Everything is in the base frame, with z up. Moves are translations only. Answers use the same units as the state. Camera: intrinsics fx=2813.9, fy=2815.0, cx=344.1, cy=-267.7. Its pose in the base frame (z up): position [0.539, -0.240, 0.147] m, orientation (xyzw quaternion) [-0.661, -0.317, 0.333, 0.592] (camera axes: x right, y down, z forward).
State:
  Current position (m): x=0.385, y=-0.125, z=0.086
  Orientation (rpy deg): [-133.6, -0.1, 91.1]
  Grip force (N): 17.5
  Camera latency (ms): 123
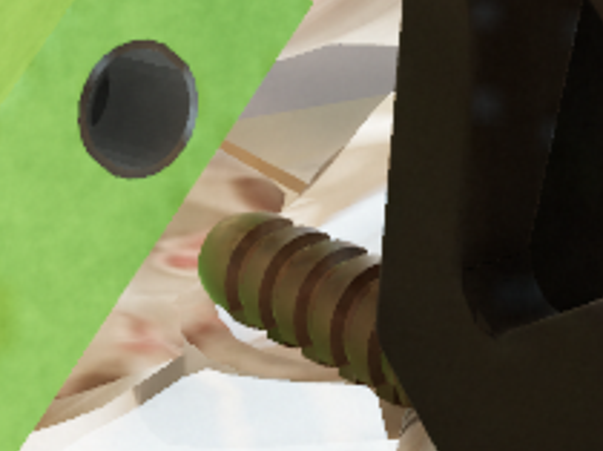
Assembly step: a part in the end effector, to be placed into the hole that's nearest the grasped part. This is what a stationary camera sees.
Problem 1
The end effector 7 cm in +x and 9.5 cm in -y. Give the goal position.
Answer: x=0.455, y=-0.220, z=0.086
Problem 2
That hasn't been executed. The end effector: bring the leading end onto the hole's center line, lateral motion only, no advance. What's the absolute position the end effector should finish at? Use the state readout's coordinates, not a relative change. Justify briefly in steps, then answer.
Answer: Now at x=0.385, y=-0.125, z=0.086
Move by x=0.000, y=0.000, z=0.010
x: 0.385 + 0.000 = 0.385
y: -0.125 + 0.000 = -0.125
z: 0.086 + 0.010 = 0.096
=> x=0.385, y=-0.125, z=0.096
